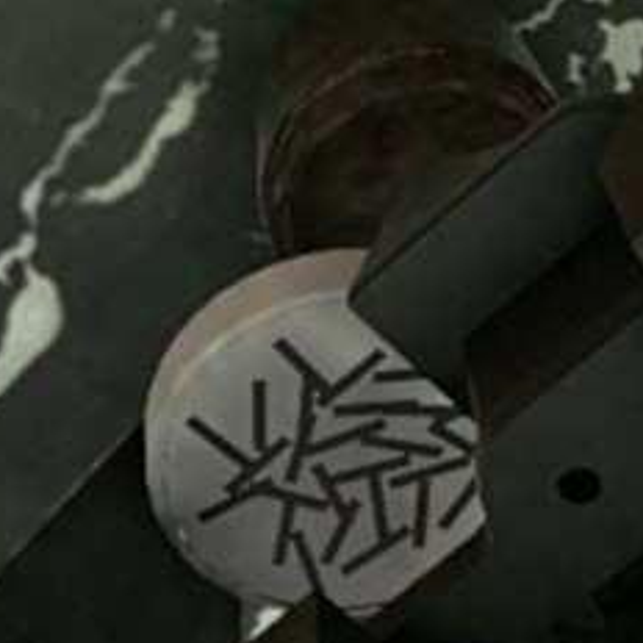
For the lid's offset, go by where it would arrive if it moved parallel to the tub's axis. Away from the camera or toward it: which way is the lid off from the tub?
away
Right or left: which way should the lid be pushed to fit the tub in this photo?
It should be pushed to the right.
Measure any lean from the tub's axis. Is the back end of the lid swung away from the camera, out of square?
Yes
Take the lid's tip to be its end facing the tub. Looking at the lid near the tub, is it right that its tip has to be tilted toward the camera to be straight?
No
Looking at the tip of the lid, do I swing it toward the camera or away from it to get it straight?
Away
